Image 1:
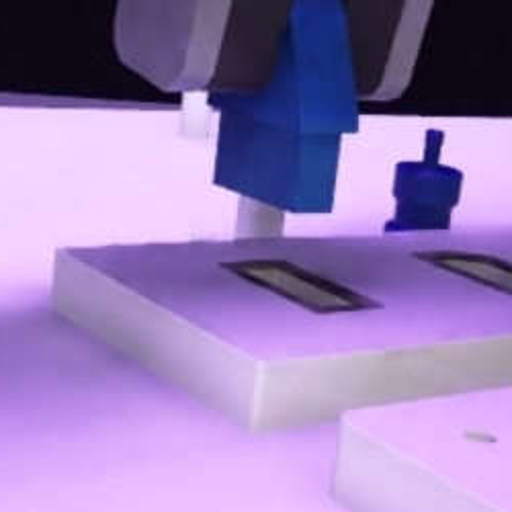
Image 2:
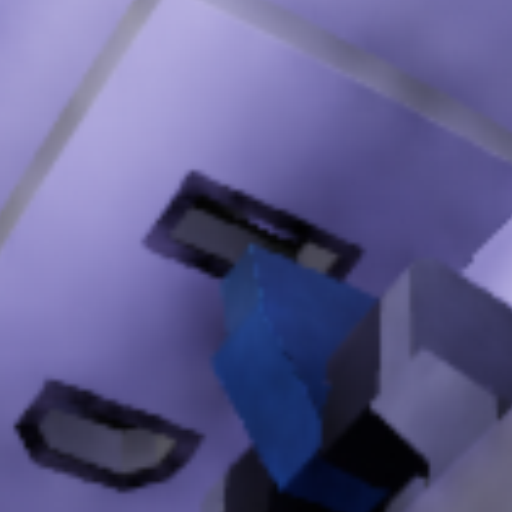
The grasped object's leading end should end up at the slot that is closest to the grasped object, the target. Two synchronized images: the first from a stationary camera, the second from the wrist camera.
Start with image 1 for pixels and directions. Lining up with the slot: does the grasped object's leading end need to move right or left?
Right
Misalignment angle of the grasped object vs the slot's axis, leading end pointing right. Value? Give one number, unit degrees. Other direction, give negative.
0.6
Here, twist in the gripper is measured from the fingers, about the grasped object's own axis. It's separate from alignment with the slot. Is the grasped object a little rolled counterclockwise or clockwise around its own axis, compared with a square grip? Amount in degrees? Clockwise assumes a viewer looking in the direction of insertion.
Counterclockwise, 0.5 degrees
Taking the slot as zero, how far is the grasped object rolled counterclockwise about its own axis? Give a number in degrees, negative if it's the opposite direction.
0.2
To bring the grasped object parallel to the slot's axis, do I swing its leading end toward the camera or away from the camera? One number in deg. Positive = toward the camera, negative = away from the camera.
-0.7
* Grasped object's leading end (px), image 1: [270, 197]
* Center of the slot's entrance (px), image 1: [298, 284]
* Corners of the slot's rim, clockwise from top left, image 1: [235, 266], [277, 263], [364, 303], [320, 307]
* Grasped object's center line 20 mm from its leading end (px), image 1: [287, 48]
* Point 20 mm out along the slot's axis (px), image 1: [317, 140]
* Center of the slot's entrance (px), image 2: [255, 247]
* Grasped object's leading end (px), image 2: [307, 294]
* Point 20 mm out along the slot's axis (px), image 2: [273, 365]
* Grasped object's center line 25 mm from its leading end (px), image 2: [343, 464]
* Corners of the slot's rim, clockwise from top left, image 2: [200, 192], [342, 256], [306, 298], [166, 238]
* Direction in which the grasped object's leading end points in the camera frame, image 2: [-0.12, -0.73, 0.67]
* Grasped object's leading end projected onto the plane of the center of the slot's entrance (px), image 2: [295, 229]
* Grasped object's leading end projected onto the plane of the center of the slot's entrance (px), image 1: [260, 281]
